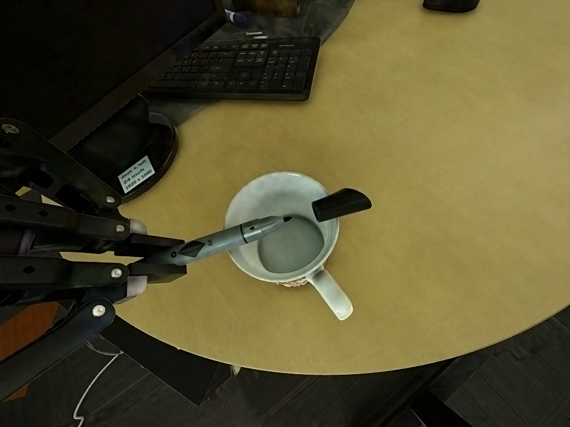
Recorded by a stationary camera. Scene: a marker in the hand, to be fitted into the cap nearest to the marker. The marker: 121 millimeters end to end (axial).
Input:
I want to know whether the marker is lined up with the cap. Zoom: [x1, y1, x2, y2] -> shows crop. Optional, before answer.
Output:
[240, 150, 340, 250]
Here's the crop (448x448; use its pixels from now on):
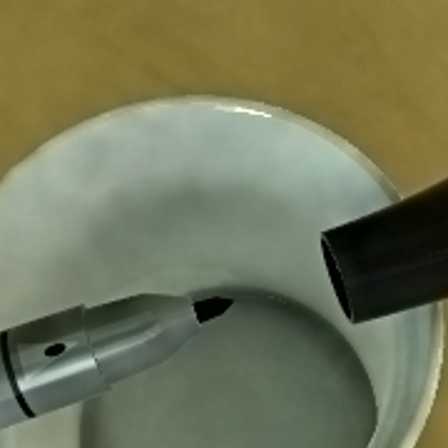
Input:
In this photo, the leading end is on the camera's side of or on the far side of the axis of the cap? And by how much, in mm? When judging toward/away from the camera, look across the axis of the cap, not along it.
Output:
Hard to tell from this view: probably between 4.0 mm to the camera's side and 11.0 mm to the far side. A closer look or another angle would help.
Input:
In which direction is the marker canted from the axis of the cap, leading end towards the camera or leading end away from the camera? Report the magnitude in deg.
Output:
away, 1°
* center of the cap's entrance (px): [336, 279]
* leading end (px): [236, 299]
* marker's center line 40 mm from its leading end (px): [5, 378]
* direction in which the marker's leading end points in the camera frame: [0.95, -0.32, 0.00]
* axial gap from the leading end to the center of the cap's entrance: 16.6 mm
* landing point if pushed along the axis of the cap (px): [333, 268]
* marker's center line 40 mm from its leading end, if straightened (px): [5, 374]
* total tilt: 2°
